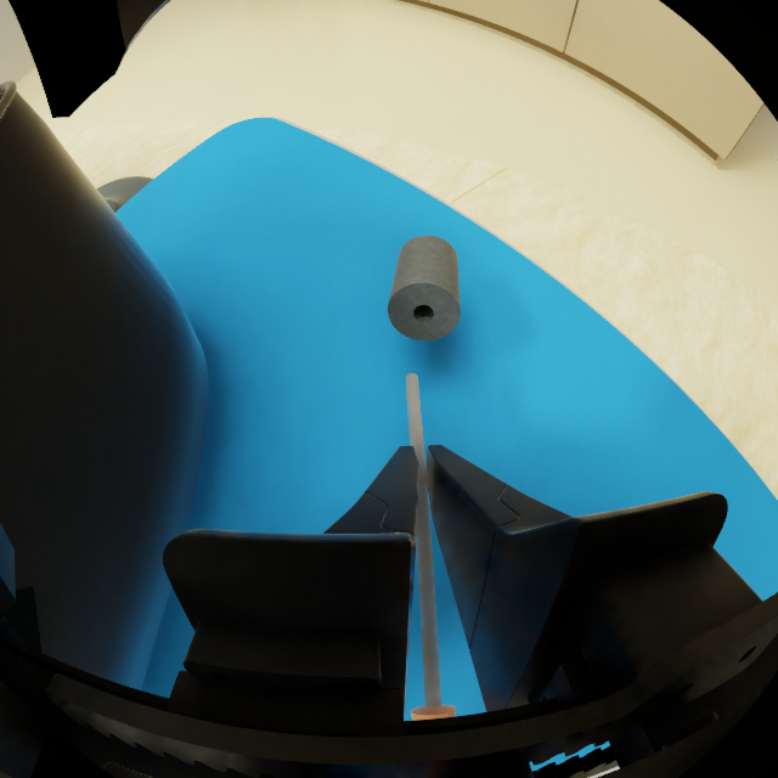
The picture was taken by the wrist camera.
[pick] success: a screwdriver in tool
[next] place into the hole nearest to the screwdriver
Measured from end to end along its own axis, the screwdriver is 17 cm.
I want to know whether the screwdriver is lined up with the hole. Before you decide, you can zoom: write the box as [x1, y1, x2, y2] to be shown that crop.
[330, 250, 530, 450]
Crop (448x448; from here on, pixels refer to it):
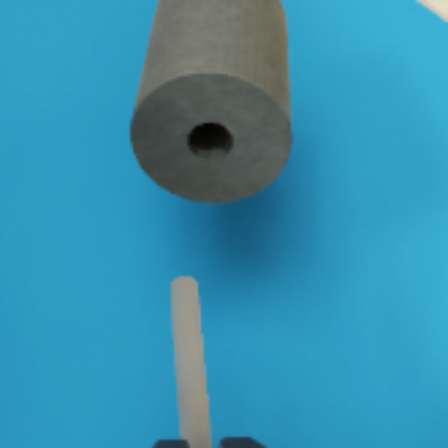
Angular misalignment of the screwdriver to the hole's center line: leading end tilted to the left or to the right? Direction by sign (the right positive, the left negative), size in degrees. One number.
-9.1
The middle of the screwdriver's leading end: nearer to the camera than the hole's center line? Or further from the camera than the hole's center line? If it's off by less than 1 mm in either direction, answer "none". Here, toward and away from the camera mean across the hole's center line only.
further
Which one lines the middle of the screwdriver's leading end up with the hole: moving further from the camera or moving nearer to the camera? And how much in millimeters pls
8.4 mm nearer
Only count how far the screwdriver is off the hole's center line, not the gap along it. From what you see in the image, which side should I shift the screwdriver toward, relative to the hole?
The right
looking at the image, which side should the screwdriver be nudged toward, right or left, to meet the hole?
right
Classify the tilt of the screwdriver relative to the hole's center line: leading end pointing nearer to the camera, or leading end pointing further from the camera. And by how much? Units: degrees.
10.1 degrees nearer
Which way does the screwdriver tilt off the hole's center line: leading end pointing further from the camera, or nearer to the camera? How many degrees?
10.1 degrees nearer
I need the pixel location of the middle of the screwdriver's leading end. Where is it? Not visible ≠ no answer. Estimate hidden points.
(183, 282)
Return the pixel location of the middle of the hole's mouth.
(210, 141)
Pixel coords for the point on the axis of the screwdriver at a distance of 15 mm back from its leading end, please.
(190, 368)
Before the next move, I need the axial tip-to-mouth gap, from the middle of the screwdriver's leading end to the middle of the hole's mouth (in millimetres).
25.3
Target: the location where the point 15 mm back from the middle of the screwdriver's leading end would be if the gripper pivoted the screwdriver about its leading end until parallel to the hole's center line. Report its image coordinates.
(174, 357)
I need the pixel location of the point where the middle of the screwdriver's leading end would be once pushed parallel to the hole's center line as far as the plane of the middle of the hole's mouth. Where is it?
(194, 179)
